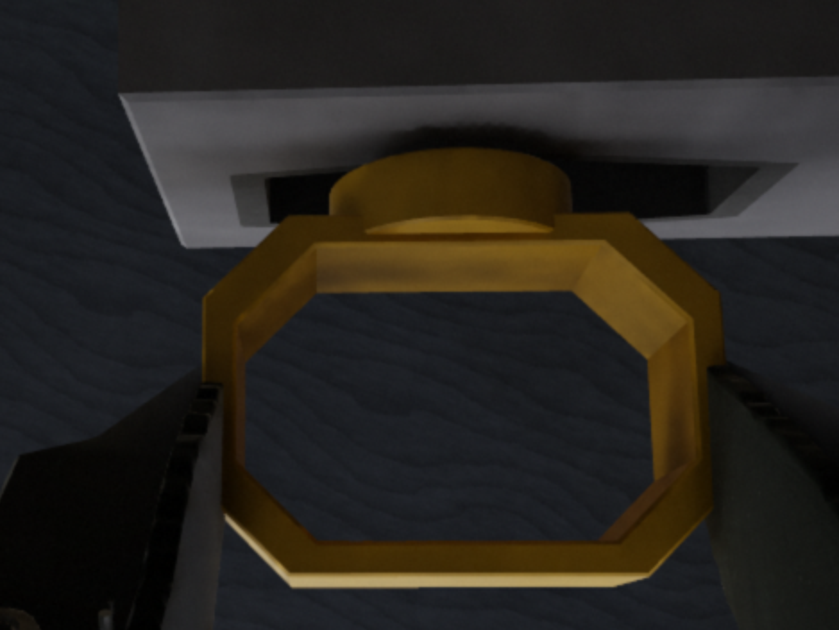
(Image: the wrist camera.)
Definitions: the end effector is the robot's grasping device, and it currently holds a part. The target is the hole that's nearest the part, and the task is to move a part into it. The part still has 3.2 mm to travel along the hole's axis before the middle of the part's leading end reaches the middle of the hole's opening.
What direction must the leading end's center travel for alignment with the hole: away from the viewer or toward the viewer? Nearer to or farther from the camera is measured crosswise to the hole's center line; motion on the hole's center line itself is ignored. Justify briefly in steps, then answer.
Leading end at (448, 192), hole at (499, 197)
Gap along the axis ≈ 3.2 mm
Pushed straight in, it lands at (447, 161)
Its miss has a component of 38.8 px toward the viewer
Scale that way ≈ 2.71 px/mm
Offset = 38.8 / 2.71 = 14.3 mm
Final answer: away
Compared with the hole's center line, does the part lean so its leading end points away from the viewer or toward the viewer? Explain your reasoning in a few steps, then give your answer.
If it were straight, the part would be seen about 74° from end-on
It's seen about 70° from end-on
Its back end leans 74 - 70 = 4° toward the viewer, so its leading end points away from the viewer
Final answer: away
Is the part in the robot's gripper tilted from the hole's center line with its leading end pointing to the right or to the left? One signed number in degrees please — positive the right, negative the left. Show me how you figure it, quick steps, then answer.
Leading end at (448, 192)
30 mm back along its center line: (456, 488)
If it were straight, that would be at (457, 490)
The difference has a component of 0.2 px to the left
At about 10.41 px/mm, that's 0.2 / 10.41 = 0.0 mm
Its back end leans asin(0.0 / 30) = 0° that way
Final answer: 0
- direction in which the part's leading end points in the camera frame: [0.00, -0.98, 0.20]
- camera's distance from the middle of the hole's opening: 15.0 cm
